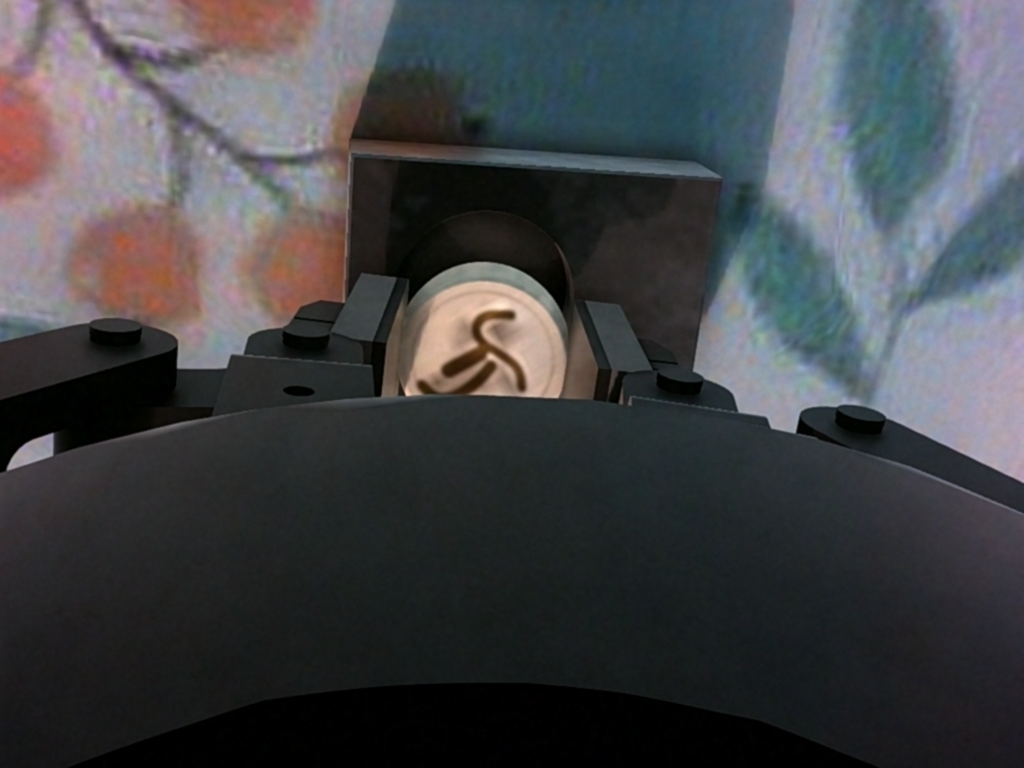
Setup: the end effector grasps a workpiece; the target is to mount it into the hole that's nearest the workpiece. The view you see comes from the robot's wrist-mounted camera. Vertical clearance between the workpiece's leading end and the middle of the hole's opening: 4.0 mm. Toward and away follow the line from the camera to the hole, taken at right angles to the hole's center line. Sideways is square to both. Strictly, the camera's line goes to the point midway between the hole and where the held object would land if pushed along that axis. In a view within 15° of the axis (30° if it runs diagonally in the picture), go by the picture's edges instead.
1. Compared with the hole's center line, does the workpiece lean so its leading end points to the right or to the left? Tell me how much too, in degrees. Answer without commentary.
Right, 5°
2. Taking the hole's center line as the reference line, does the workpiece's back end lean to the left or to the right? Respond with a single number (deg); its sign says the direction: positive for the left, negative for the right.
+5
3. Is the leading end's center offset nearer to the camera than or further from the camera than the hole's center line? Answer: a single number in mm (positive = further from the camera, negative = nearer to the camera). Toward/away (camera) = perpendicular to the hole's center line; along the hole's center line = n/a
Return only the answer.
+4.5
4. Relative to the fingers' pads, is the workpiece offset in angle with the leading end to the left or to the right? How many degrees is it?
0°
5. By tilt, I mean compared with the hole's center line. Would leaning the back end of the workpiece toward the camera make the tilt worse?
Yes
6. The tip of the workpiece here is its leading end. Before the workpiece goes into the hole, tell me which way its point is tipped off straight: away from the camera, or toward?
Away
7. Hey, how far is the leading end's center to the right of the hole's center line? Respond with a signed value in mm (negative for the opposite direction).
-2.4
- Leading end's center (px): (482, 341)
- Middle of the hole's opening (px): (483, 301)
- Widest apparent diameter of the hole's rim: 184 px
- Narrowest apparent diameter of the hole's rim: 174 px
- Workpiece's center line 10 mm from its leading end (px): (482, 360)
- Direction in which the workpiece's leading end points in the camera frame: [-0.02, -0.30, 0.95]
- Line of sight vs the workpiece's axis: 16°
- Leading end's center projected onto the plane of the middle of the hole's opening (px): (479, 333)
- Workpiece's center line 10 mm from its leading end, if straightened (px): (491, 364)
